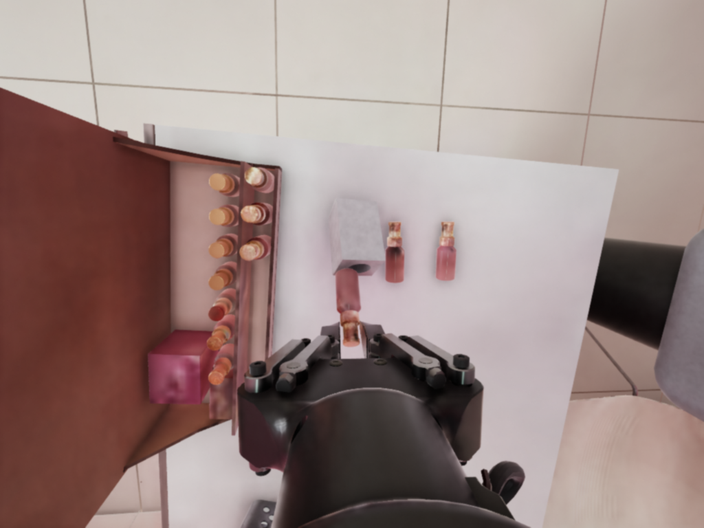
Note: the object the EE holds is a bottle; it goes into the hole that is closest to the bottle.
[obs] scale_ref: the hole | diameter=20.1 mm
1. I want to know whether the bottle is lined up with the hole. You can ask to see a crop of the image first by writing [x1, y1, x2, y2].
[290, 220, 420, 350]
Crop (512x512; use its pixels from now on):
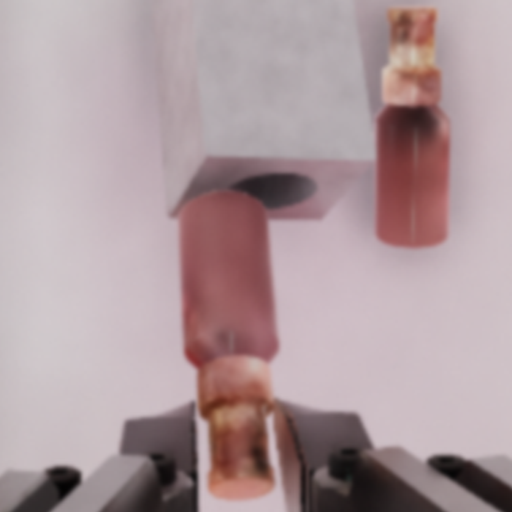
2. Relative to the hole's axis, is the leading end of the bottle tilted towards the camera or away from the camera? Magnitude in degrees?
away, 10°
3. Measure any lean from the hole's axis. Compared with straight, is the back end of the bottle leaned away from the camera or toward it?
Toward the camera
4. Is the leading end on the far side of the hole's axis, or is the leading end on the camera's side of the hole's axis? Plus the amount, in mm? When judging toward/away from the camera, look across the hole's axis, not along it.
camera's side, 3 mm
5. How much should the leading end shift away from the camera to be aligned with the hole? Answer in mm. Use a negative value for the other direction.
3
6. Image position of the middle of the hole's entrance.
(270, 192)
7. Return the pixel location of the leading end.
(222, 211)
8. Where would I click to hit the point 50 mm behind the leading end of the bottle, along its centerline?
(238, 440)
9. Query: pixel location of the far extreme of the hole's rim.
(271, 209)
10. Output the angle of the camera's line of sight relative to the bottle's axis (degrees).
59°
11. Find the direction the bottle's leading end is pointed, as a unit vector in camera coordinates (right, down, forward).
[-0.07, -0.84, 0.54]
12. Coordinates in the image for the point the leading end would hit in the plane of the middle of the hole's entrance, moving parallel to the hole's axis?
(220, 192)
